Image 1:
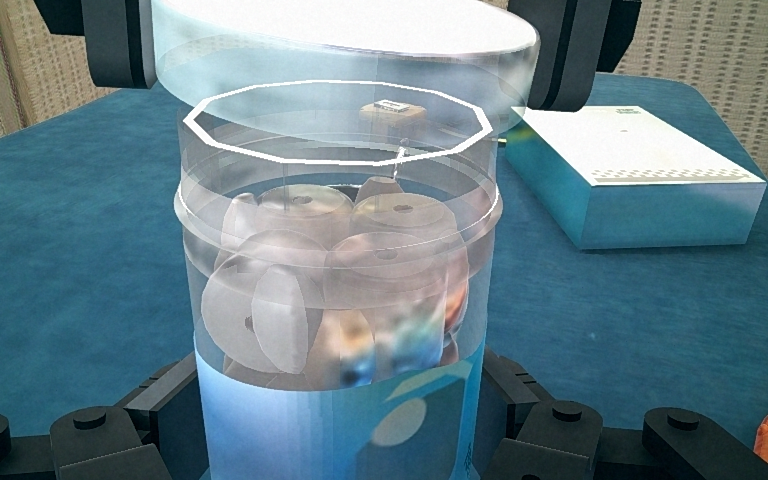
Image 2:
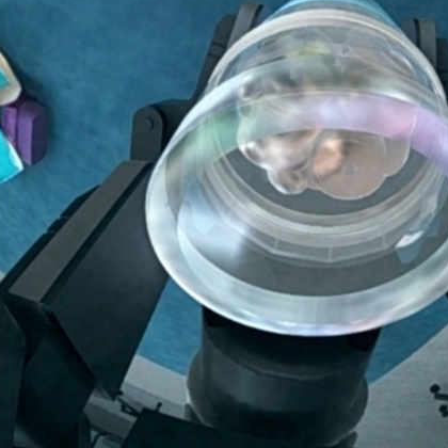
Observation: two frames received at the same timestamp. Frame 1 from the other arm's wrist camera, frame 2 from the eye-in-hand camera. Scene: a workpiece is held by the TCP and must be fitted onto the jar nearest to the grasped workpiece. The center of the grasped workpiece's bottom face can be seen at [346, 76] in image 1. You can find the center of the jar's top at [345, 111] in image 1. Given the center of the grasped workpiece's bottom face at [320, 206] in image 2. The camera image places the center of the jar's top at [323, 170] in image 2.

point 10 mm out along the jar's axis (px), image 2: [319, 203]
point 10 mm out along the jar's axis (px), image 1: [344, 49]
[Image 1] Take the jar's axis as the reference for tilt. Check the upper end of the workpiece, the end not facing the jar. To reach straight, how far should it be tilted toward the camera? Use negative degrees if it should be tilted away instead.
-3°
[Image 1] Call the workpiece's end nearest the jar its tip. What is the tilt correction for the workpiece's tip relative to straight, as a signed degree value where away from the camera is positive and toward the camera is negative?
-3°
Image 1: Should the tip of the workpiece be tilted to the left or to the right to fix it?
The tip should be tilted to the right.
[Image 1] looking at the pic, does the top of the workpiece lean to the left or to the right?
right
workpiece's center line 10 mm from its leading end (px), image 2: [321, 248]
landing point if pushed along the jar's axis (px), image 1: [346, 117]
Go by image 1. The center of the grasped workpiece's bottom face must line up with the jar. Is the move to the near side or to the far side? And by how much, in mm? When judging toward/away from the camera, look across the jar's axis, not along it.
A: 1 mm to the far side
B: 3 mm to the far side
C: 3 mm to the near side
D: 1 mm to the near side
B
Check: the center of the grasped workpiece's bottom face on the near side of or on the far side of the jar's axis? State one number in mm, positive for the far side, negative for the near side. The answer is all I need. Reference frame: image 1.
-3
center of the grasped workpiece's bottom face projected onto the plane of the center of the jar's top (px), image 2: [322, 185]
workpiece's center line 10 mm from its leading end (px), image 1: [352, 9]
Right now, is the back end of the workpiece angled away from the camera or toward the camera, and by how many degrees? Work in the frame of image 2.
Away from the camera, 4 degrees
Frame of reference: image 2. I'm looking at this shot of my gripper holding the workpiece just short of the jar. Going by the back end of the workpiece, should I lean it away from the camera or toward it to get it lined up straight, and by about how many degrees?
Toward the camera, 4°
